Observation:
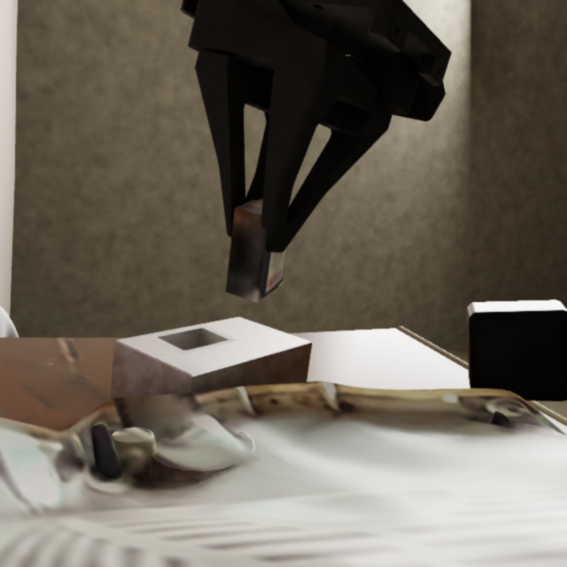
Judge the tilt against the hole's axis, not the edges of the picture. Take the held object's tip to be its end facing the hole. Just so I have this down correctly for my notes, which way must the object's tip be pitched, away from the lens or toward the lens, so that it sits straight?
Toward
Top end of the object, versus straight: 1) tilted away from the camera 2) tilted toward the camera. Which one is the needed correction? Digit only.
1
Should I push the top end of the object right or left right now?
Right
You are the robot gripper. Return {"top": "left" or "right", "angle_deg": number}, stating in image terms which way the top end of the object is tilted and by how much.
{"top": "left", "angle_deg": 3.9}
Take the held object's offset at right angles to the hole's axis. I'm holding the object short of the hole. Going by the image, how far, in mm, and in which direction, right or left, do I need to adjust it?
26.2 mm, left
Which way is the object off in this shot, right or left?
It's off to the right.
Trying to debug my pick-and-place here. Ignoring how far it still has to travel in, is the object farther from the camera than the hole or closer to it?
Closer
